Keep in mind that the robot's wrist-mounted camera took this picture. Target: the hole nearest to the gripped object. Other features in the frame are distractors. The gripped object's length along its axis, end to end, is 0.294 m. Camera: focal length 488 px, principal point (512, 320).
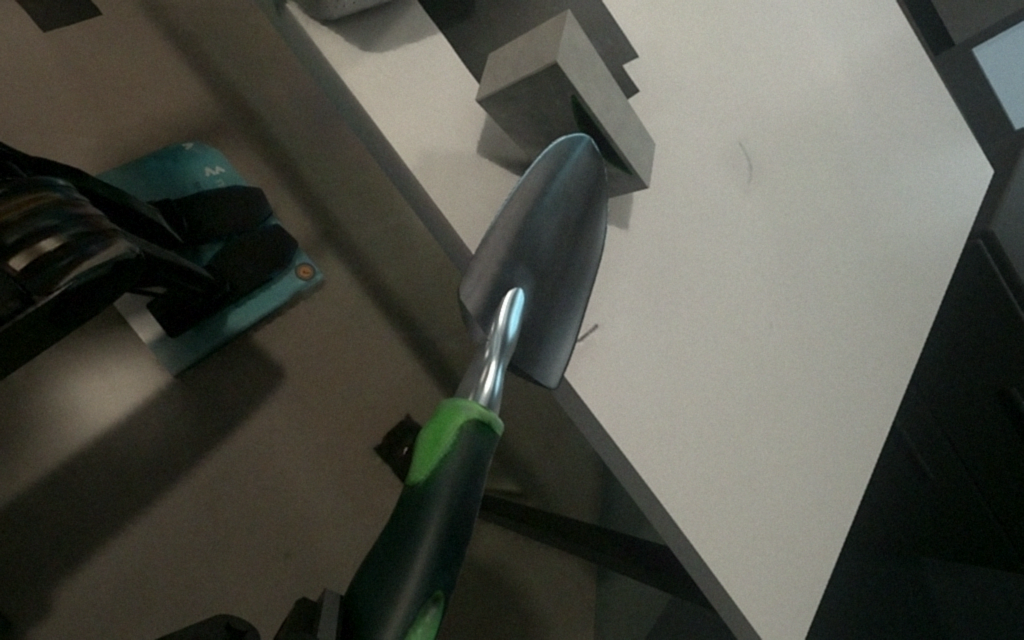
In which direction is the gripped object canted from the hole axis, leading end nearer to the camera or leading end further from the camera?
Further
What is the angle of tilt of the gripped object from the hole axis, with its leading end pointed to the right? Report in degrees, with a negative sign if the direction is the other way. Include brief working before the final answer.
Leading end at (596, 146)
50 mm back along its center line: (563, 213)
If it were straight, that would be at (581, 226)
The difference has a component of 19.3 px to the left
At about 2.03 px/mm, that's 19.3 / 2.03 = 9.5 mm
Its tail end leans asin(9.5 / 50) = 11° that way, so its leading end points to the right
Answer: +11
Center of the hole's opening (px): (597, 140)
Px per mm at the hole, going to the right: 1.9
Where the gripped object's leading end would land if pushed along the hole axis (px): (597, 143)
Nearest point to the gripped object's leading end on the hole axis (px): (597, 144)
